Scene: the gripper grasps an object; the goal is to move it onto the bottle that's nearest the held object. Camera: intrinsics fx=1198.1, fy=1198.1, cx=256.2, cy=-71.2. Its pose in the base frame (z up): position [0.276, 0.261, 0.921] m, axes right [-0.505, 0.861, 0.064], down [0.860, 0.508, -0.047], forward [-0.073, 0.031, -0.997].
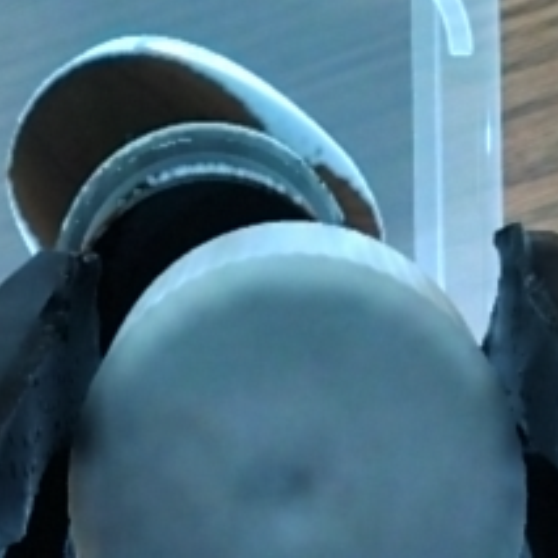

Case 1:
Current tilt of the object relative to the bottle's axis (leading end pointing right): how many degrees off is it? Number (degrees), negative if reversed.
4

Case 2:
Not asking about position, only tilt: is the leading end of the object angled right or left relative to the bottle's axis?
Right

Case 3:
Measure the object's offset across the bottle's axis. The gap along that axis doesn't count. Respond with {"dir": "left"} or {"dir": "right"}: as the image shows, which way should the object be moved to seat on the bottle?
{"dir": "left"}

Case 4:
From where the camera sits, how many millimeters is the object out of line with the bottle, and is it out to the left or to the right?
5.3 mm, to the right

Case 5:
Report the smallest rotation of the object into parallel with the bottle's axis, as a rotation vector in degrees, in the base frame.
[-6, 1, 0]

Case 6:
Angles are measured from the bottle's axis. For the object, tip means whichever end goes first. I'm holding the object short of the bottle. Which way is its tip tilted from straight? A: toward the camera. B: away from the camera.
B

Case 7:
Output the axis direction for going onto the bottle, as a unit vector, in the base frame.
[0.00, 0.00, -1.00]

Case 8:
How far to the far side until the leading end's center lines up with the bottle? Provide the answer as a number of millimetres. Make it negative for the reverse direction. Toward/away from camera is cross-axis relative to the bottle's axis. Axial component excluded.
-5.7

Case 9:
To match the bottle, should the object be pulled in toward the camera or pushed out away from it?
Pulled in

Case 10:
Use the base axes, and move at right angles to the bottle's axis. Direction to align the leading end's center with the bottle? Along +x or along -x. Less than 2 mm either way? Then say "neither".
neither

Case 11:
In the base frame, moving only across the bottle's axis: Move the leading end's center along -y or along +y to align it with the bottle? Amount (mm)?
7.8 mm -y
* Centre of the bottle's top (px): (209, 320)
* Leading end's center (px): (295, 423)
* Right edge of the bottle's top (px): (351, 291)
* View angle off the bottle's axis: 15°
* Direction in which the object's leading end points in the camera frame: [0.03, 0.11, 0.99]
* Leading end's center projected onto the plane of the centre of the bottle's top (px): (281, 373)
